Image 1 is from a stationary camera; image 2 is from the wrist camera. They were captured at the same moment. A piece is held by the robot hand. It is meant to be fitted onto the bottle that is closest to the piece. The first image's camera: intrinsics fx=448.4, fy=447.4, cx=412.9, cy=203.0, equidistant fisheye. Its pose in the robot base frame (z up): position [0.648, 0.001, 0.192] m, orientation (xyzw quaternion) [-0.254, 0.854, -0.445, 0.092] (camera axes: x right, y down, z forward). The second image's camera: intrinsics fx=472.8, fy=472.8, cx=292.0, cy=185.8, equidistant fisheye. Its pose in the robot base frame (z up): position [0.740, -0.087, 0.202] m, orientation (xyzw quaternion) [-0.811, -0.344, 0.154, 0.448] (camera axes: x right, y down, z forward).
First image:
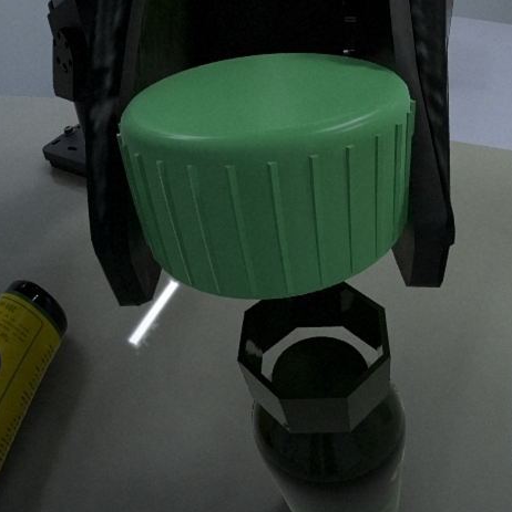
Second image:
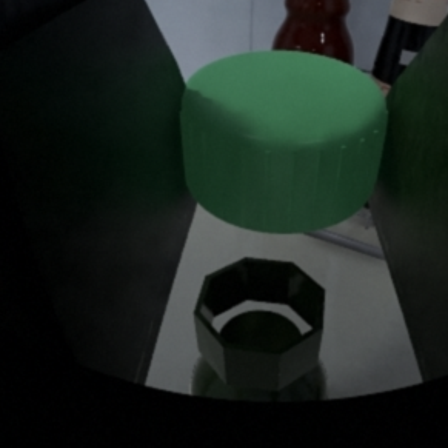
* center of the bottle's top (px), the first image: (312, 334)
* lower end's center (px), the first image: (275, 209)
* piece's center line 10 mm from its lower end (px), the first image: (268, 143)
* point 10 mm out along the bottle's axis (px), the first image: (307, 300)
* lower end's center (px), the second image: (279, 169)
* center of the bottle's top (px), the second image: (261, 301)
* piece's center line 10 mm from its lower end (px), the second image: (282, 124)
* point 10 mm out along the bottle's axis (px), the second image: (262, 270)
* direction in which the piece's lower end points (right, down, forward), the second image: [-0.06, 0.79, 0.61]
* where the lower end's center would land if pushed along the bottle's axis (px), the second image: (273, 290)
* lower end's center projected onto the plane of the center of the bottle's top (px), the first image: (300, 350)

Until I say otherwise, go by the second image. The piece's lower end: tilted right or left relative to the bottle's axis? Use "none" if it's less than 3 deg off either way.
none

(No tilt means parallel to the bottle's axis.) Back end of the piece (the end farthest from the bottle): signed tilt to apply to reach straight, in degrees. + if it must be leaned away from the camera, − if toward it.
4°

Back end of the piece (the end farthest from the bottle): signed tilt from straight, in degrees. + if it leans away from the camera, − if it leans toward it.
-4°

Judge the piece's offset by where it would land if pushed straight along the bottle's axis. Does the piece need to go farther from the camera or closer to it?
Closer to the camera, by 3 mm.

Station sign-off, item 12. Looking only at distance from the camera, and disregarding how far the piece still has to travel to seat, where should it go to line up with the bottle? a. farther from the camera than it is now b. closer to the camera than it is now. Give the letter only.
b

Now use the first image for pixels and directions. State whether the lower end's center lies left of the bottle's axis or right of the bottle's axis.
left
